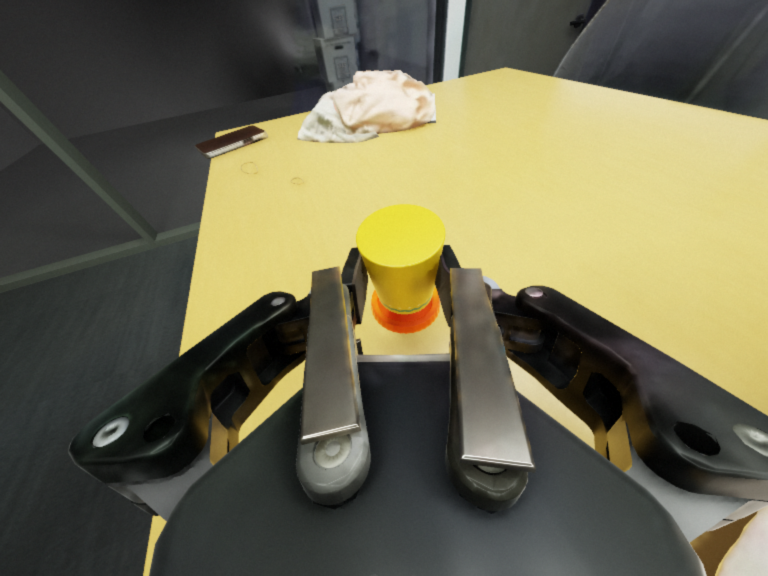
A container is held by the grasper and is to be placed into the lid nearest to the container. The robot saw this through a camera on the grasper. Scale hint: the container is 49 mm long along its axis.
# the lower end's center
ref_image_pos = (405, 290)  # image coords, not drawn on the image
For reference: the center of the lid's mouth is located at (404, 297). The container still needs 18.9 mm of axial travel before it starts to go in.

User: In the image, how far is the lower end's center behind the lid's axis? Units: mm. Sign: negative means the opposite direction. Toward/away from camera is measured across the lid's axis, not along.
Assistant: -8.7
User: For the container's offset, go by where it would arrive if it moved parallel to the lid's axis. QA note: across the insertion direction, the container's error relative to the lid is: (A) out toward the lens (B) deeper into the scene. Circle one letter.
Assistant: A
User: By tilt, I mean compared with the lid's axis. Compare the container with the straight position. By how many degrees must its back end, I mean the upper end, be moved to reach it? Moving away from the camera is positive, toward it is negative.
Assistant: +5.5°
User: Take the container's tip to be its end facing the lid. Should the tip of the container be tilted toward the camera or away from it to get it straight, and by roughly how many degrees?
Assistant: Toward the camera, 5.5°
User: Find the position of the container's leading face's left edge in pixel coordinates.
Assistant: (377, 292)
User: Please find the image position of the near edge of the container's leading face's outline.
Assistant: (406, 314)
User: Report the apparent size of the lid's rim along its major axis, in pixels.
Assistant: 55 px
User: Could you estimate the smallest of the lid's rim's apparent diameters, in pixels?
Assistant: 43 px
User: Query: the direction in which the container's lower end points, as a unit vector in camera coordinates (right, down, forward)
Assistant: [0.12, 0.56, 0.82]
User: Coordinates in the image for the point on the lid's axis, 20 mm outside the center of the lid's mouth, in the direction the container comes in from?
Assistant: (403, 278)
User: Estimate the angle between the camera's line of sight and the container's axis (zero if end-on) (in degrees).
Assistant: 33.9°
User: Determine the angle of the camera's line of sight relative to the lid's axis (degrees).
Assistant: 37.7°
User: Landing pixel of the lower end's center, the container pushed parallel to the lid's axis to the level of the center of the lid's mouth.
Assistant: (405, 307)
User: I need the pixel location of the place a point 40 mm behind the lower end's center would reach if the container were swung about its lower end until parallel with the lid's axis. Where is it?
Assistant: (402, 240)
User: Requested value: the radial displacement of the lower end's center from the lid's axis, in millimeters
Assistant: 8.8 mm
